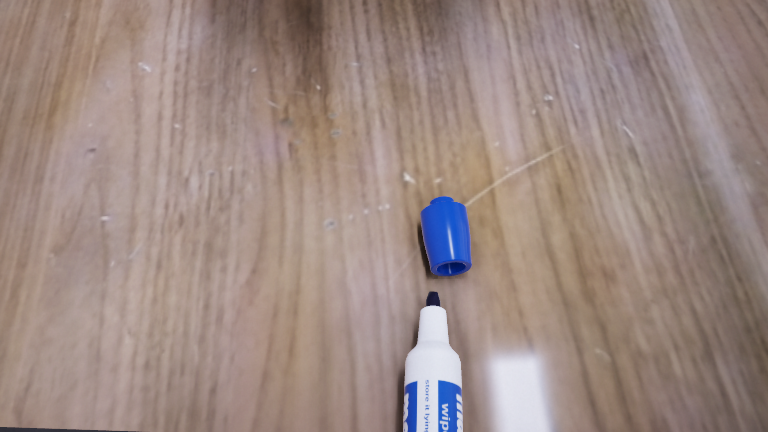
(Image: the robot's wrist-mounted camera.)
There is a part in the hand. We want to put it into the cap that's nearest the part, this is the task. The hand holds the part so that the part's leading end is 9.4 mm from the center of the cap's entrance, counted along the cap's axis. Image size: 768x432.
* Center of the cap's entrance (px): (451, 268)
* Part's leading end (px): (431, 289)
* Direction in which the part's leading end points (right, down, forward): [0.05, -0.81, 0.59]
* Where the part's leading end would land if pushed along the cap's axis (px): (428, 265)
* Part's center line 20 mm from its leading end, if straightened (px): (438, 345)

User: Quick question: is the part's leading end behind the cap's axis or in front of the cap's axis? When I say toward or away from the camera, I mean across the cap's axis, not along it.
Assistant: In front

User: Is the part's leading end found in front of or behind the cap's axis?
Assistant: In front

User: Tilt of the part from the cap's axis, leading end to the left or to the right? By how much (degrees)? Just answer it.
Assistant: 6° right

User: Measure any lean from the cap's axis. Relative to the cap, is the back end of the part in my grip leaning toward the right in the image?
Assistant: No

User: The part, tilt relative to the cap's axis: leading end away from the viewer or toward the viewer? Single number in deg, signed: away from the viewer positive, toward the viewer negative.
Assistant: 9

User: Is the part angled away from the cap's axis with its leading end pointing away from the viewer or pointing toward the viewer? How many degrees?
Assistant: 9° away
